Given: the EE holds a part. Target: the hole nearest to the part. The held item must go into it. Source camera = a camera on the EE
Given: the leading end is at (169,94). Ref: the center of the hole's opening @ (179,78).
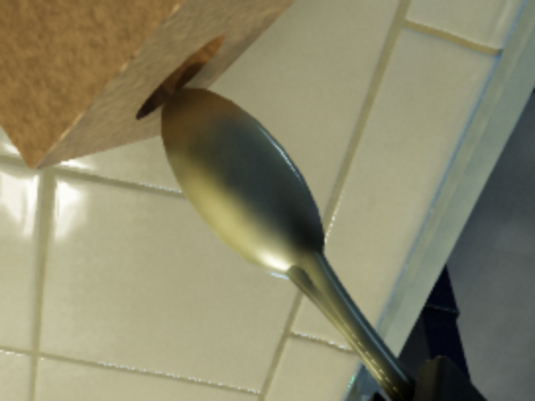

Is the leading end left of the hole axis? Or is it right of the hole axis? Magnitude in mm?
left, 4.5 mm

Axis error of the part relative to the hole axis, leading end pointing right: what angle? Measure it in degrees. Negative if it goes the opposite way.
-2

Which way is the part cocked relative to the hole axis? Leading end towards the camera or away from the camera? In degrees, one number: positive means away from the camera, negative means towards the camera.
-3

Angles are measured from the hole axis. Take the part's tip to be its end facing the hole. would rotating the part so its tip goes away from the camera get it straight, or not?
yes

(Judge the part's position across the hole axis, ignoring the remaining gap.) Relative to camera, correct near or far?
Near

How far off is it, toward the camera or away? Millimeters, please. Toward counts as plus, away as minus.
-5.9 mm

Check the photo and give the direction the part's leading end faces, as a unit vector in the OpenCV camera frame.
[-0.62, -0.78, 0.10]

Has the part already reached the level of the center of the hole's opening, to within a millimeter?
yes

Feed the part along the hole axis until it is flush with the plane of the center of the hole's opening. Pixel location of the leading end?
(169,94)
